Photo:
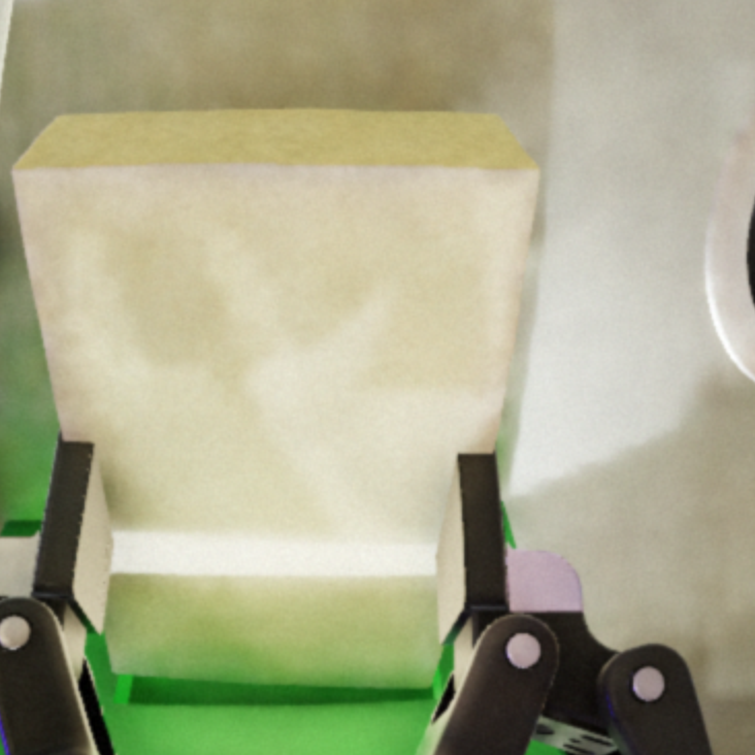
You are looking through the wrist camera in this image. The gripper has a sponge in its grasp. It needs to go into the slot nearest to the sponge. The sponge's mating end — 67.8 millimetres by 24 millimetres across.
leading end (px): (274, 642)
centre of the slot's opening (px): (278, 657)
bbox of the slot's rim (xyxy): [112, 606, 443, 703]
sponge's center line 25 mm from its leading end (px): (276, 566)
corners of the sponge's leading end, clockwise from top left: (130, 592), (423, 602), (432, 689), (111, 676)
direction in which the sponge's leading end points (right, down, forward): [0.07, 0.83, 0.55]
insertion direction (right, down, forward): [0.13, 0.87, 0.48]
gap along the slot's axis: 5.7 mm
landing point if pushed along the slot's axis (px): (275, 658)
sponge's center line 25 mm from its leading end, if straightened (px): (267, 561)

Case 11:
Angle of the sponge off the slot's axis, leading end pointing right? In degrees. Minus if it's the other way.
-3.8

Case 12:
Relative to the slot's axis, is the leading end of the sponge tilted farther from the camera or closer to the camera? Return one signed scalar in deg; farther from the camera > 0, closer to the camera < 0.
3.9

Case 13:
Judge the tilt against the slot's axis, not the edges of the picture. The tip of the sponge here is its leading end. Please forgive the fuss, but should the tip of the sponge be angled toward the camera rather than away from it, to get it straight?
Yes

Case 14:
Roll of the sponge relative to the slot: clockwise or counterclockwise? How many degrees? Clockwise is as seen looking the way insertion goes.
1.0° clockwise

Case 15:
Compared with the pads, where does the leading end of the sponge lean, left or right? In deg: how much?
0.1° left

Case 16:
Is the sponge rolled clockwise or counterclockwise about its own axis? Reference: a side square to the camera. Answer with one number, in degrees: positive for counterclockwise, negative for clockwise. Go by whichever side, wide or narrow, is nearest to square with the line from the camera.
-1.3
